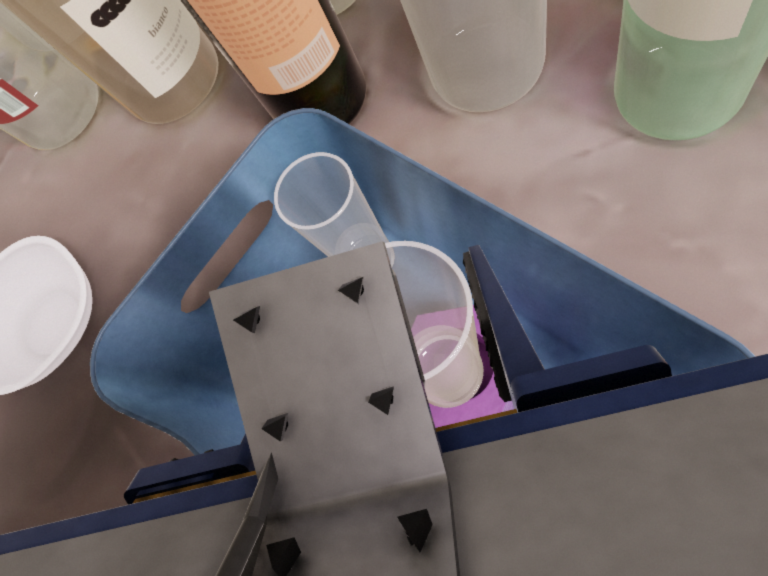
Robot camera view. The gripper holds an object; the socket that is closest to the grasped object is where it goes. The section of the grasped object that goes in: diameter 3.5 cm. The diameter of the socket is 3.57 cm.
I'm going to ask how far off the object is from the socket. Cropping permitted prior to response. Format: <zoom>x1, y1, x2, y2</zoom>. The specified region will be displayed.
<zoom>370, 280, 550, 460</zoom>
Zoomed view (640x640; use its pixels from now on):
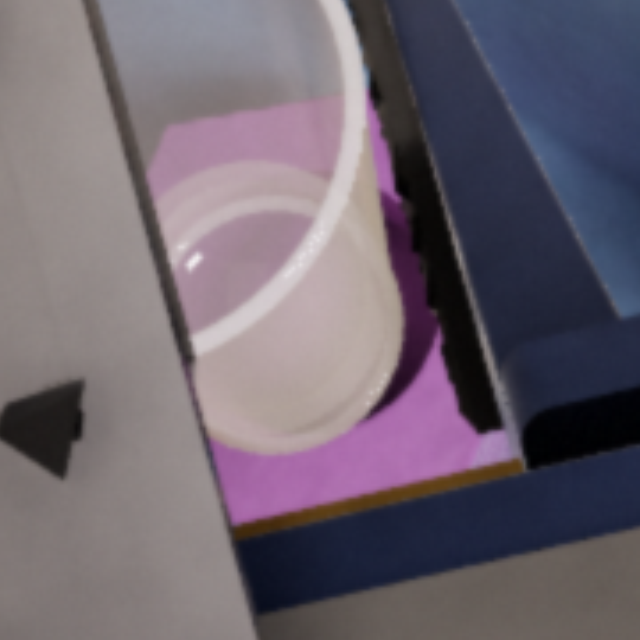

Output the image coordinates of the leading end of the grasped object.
(273, 323)

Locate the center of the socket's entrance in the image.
(305, 298)

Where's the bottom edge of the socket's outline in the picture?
(311, 434)

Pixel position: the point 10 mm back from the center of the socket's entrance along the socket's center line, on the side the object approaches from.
(293, 283)

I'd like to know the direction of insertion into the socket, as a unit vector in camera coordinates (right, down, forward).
[0.28, 0.32, 0.91]

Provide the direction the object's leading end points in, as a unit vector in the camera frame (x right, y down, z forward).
[0.25, 0.31, 0.92]

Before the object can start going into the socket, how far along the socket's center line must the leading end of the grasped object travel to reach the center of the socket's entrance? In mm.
Unclear when looking along the axis: roughly 0 to 20 mm. A look from the side would settle it.

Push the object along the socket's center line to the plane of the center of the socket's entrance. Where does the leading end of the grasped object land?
(278, 329)

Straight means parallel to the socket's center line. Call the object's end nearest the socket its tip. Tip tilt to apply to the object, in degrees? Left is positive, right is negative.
-2°

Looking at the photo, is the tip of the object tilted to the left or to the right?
To the left.

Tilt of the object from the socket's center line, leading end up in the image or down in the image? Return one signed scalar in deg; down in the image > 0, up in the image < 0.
-1

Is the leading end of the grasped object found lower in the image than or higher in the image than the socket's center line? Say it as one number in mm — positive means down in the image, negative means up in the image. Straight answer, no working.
3.9

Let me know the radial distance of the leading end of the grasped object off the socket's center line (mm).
5.4 mm
